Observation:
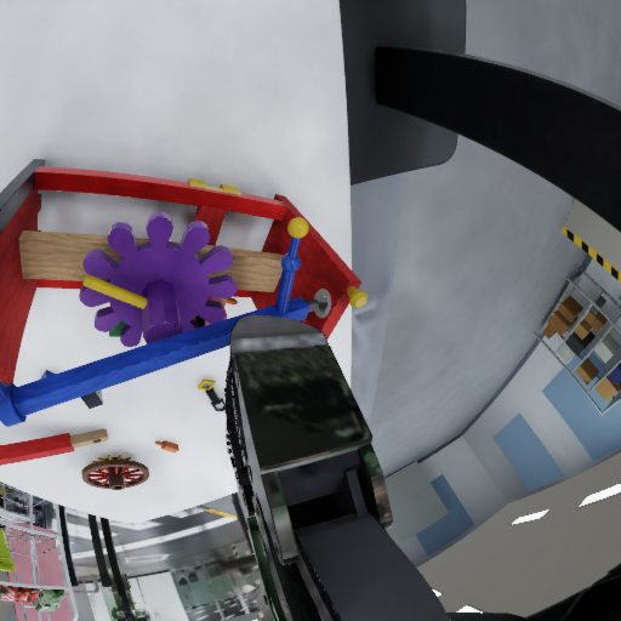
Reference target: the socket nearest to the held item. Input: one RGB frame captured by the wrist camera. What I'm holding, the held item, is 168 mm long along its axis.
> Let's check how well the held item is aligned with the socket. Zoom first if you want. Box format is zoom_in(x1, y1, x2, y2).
zoom_in(220, 240, 350, 370)
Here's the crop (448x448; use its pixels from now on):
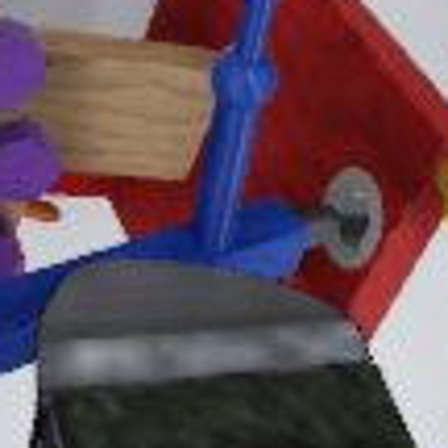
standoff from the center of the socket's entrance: 4 mm
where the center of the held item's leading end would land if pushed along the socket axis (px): (353, 219)
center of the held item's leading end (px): (332, 218)
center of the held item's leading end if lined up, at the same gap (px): (331, 217)
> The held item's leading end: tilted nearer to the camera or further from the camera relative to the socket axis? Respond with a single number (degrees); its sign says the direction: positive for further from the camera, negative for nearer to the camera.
2
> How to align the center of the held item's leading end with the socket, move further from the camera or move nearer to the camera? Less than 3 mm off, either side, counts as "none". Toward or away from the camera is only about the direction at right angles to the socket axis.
none
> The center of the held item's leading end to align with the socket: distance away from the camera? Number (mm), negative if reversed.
0
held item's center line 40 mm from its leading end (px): (88, 298)
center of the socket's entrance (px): (352, 218)
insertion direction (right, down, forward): [0.82, 0.03, 0.58]
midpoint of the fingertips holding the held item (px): (85, 293)
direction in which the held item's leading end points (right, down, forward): [0.78, -0.26, 0.57]
